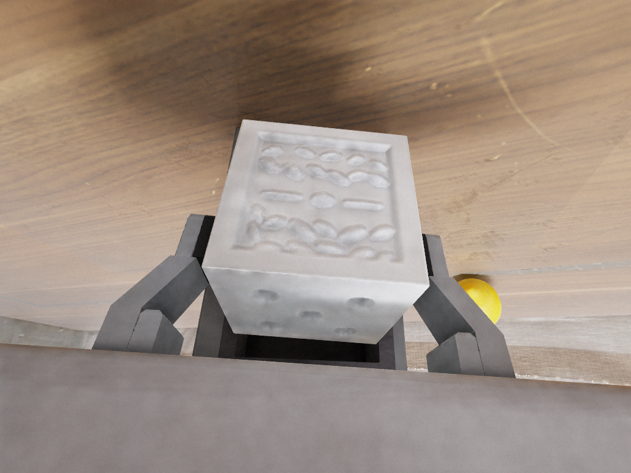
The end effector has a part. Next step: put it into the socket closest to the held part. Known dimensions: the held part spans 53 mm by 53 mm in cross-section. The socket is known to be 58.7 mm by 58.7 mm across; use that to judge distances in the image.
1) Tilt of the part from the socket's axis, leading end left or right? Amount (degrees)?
0°
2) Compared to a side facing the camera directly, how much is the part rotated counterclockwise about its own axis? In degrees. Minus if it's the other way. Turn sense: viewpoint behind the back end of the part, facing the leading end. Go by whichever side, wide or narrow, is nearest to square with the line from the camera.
4
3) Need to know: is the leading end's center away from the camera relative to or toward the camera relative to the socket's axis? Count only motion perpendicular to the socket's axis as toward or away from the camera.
Away
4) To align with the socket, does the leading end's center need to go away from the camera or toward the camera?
Toward
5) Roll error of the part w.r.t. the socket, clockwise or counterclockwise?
Clockwise
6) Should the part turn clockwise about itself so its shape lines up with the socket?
No
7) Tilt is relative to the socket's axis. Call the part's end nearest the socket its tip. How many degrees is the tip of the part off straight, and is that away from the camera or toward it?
7°, toward the camera
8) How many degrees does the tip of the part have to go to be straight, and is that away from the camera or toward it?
7°, away from the camera
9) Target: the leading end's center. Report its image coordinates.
[309, 274]
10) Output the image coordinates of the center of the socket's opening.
[310, 289]
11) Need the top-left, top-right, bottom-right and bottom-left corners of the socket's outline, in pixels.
[252, 226], [373, 233], [379, 362], [234, 356]
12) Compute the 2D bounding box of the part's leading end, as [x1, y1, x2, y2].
[233, 217, 376, 344]
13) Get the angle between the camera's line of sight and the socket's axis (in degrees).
17
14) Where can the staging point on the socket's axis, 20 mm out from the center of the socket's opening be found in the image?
[312, 274]
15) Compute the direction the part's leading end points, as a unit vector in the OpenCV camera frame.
[-0.08, 0.54, 0.84]
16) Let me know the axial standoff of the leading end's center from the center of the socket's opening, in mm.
11.8
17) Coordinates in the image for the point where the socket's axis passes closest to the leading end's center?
[311, 280]
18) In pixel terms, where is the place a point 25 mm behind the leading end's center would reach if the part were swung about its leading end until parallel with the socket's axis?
[313, 250]
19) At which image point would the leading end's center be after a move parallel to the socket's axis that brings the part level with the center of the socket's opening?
[308, 283]
